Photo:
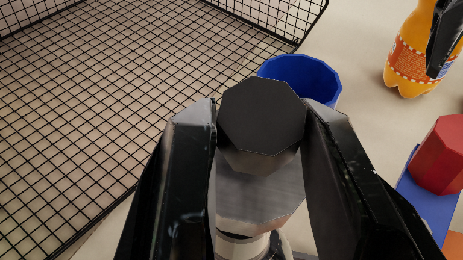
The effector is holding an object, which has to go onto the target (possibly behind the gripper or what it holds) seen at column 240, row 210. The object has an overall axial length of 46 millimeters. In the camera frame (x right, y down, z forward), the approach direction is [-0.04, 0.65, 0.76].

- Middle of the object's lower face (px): (247, 177)
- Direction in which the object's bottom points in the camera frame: [-0.04, 0.43, 0.90]
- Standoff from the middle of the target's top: 13.2 mm
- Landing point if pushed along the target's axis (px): (244, 197)
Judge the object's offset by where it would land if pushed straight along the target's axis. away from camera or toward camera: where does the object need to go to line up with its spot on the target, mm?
toward camera, 5.4 mm
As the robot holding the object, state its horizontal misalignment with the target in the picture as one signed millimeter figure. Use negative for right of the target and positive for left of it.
-0.8 mm
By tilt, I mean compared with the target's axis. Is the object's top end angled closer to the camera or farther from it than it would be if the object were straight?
It's angled closer to the camera.
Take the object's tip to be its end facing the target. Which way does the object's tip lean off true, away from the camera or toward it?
Away
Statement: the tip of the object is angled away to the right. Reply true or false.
false
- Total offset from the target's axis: 5.4 mm
